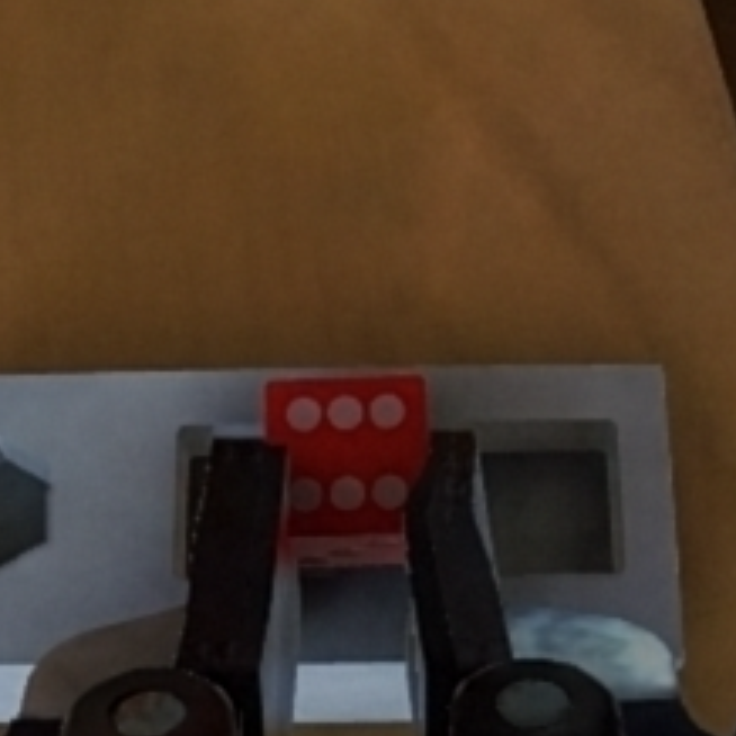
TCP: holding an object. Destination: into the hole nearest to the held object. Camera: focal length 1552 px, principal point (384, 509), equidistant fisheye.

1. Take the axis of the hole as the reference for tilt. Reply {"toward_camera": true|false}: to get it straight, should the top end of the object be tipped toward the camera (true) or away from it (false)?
{"toward_camera": false}

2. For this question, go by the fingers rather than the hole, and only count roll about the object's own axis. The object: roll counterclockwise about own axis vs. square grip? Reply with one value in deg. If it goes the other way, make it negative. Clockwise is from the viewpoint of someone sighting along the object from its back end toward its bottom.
0

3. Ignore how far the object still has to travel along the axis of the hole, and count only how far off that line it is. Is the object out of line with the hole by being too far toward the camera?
Yes

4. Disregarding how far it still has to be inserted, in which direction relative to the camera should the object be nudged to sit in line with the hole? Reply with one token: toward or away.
away

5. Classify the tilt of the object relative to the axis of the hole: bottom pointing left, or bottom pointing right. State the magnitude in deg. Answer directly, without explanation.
Right, 1°

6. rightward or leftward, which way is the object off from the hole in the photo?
rightward

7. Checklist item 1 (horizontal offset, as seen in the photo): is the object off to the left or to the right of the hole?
Right

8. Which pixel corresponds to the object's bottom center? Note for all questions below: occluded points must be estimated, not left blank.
(352, 492)

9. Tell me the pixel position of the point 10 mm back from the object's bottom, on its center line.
(348, 466)

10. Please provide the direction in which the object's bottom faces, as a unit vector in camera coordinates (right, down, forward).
[0.02, 0.23, 0.97]

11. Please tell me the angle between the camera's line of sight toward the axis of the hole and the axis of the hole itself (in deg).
20°

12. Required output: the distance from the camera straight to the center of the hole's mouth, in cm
15.8 cm

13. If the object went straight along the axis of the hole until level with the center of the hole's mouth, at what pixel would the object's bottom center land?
(353, 504)
